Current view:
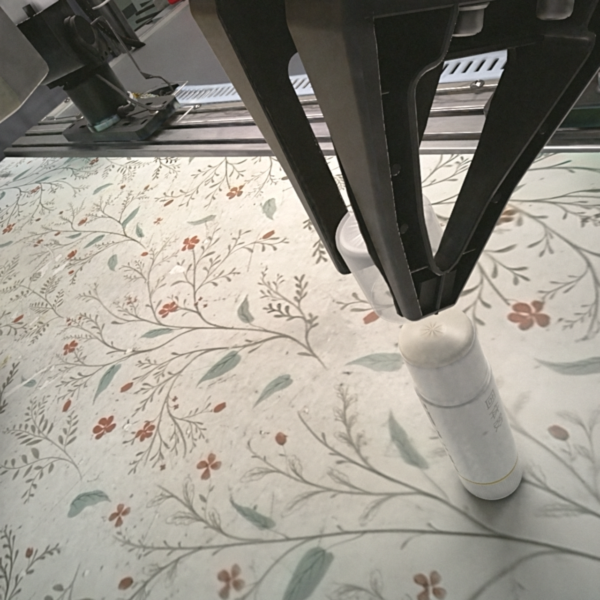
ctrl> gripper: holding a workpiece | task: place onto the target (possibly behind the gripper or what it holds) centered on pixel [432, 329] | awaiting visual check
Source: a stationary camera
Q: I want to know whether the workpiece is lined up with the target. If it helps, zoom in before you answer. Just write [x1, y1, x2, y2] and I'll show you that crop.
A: [360, 230, 520, 390]
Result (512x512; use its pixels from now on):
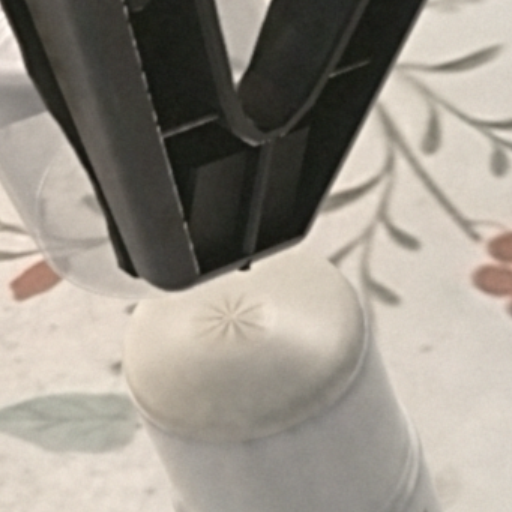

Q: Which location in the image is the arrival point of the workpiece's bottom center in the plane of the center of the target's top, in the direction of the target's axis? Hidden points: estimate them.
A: [229, 317]

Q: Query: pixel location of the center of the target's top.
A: [231, 318]

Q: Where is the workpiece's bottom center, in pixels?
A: [173, 179]

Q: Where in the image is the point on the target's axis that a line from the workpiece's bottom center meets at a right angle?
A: [175, 180]

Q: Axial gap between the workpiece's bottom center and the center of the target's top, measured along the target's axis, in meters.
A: 0.0191 m

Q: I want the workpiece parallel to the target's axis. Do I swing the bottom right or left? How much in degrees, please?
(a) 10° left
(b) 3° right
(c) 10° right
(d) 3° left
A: d

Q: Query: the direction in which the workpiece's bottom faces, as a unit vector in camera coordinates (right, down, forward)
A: [0.46, 0.63, 0.63]
